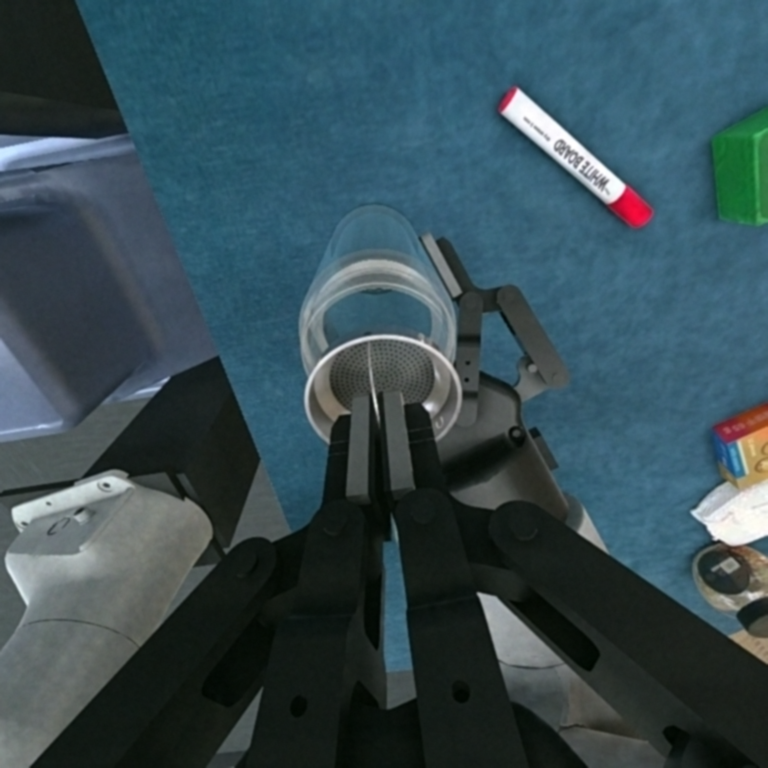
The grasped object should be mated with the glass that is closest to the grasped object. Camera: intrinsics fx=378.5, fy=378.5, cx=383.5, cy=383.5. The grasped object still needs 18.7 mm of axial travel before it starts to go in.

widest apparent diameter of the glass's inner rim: 139 px
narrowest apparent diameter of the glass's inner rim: 123 px
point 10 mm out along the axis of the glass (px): (379, 369)
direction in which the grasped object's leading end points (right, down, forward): [-0.04, -0.58, 0.82]

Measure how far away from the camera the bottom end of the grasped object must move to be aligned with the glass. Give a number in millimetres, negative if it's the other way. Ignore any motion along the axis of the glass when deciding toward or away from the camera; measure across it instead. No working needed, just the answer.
0.6
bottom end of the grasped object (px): (382, 379)
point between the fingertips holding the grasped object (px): (383, 427)

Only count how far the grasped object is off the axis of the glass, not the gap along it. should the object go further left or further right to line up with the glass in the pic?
further left

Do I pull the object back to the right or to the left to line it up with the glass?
left
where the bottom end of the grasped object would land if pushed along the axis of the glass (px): (380, 355)

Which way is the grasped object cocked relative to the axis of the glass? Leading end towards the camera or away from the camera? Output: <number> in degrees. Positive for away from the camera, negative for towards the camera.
-4

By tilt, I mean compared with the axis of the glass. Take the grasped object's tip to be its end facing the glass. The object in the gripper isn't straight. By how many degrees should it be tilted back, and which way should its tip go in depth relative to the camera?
4°, tip away from the camera
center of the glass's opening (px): (378, 356)
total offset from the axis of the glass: 1.0 mm
